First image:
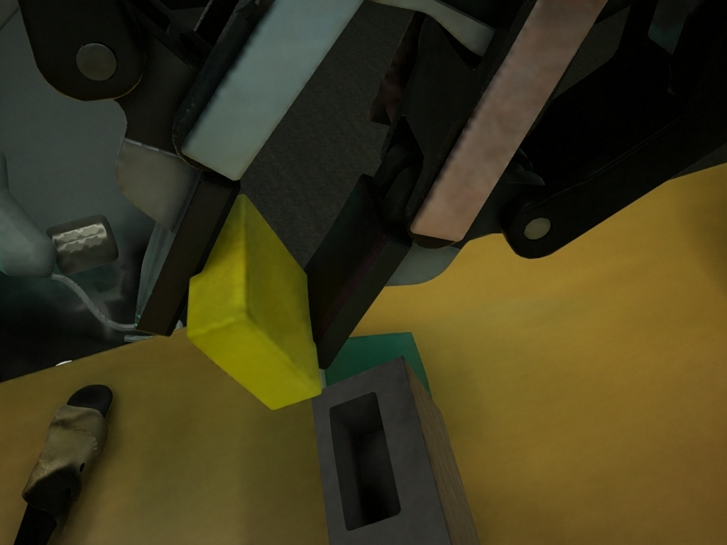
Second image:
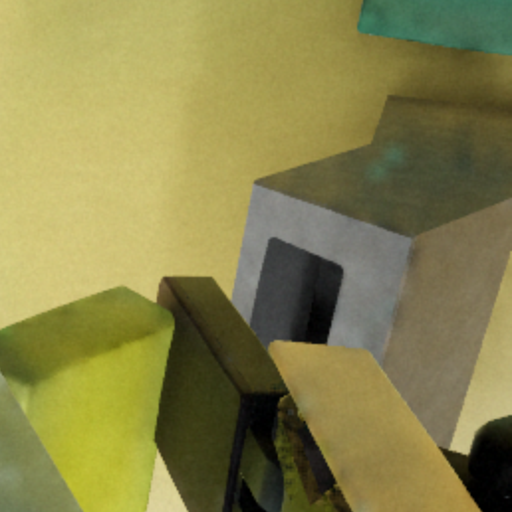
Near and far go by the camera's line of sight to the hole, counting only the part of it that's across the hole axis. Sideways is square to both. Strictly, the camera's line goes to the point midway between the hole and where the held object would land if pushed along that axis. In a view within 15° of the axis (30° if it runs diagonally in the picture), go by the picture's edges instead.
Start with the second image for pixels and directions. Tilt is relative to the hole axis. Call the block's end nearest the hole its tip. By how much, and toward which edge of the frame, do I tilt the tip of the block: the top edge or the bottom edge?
2° toward the bottom edge
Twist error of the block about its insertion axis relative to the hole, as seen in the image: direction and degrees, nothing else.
clockwise 2°
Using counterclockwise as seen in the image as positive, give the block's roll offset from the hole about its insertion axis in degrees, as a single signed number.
-2
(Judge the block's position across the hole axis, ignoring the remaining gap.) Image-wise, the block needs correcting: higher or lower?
Lower
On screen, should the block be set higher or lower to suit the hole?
lower
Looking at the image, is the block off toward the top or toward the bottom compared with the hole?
It's off toward the top of the image.
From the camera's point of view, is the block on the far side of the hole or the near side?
The near side
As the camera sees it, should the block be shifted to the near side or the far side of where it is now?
the far side
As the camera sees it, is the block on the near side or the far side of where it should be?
the near side
